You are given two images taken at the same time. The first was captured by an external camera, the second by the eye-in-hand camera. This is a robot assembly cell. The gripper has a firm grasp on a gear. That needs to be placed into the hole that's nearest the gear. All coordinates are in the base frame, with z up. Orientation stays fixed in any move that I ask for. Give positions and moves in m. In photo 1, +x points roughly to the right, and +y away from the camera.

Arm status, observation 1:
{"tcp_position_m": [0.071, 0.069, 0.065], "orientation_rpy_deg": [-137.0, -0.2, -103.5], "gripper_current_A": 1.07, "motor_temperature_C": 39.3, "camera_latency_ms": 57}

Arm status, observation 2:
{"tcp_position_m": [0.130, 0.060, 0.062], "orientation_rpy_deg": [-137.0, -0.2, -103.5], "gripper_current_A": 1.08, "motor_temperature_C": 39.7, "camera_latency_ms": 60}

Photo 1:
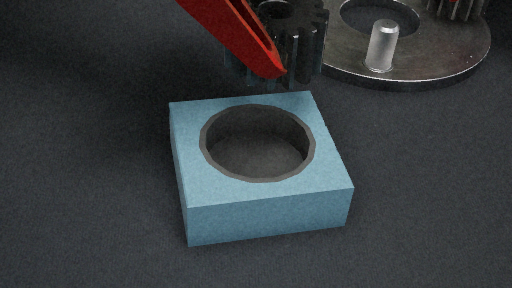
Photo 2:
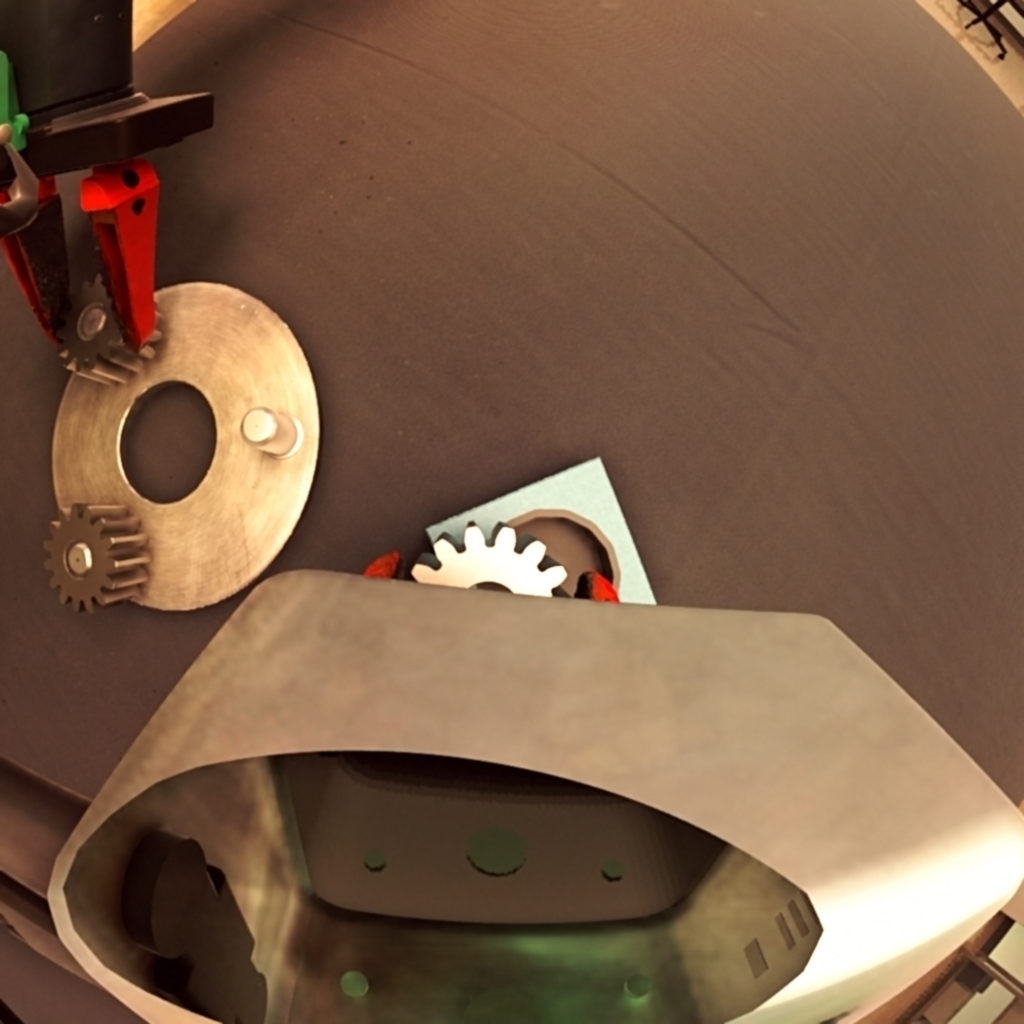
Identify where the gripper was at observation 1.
[0.071, 0.069, 0.065]
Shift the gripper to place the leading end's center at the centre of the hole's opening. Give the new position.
[0.127, 0.037, 0.037]
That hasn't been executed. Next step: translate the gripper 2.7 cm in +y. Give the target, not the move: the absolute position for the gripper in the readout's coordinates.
[0.130, 0.087, 0.062]
